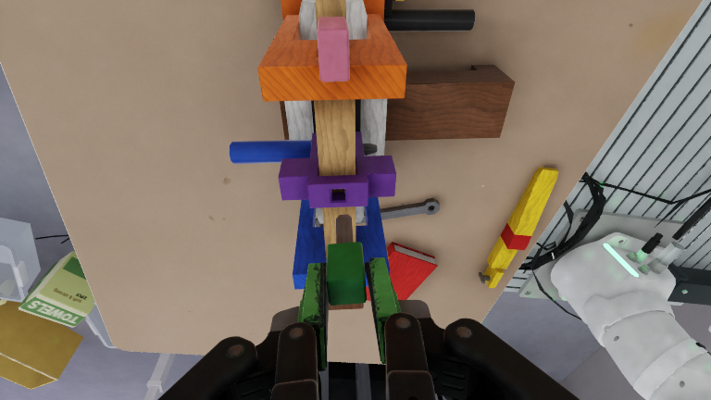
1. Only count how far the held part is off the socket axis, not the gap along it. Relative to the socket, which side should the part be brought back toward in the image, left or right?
Left

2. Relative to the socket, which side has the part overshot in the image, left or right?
Right

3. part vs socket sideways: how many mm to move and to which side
3 mm, left

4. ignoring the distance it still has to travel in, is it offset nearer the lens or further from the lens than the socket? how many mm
nearer the lens, 5 mm

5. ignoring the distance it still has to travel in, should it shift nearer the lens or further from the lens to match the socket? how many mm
further from the lens, 5 mm

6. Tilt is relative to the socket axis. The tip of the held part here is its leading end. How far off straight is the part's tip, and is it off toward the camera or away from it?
4°, away from the camera

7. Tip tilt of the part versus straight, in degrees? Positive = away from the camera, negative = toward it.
+4°
